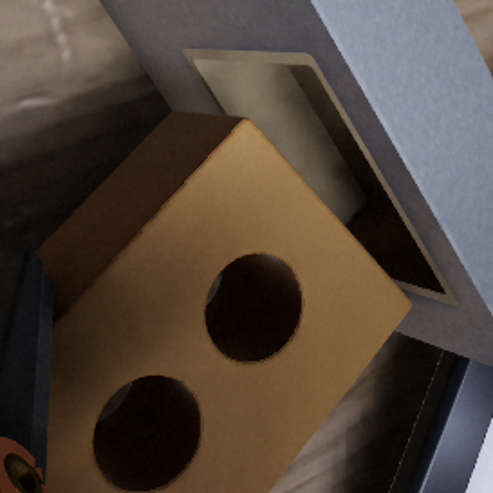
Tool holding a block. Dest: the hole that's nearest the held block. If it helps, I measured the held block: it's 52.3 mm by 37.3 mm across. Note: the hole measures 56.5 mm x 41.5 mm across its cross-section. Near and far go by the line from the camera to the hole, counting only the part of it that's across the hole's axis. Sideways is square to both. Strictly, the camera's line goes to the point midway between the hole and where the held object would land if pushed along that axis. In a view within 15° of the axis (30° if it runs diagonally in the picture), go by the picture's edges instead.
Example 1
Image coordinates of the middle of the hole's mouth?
(315, 173)
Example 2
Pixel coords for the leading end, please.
(289, 201)
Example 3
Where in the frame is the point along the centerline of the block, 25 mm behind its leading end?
(207, 296)
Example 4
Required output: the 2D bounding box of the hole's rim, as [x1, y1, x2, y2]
[191, 58, 447, 295]
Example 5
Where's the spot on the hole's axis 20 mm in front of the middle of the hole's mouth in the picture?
(248, 241)
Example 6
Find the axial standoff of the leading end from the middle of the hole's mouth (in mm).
6
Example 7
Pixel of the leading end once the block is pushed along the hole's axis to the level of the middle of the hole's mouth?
(309, 181)
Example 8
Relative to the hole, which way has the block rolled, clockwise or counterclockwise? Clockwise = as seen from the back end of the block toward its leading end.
Counterclockwise
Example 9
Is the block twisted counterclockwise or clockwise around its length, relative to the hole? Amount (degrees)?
7° counterclockwise
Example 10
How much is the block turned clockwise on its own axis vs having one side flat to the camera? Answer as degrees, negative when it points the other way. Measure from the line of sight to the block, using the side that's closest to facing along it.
+25
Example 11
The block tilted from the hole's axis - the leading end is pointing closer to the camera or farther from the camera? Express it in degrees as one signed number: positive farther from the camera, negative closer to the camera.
-7
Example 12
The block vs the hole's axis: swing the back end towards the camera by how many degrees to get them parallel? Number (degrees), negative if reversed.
+7
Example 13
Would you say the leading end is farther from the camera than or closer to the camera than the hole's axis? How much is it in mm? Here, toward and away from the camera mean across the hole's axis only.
5 mm farther
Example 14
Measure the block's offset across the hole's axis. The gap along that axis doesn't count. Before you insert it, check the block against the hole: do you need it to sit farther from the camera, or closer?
Closer
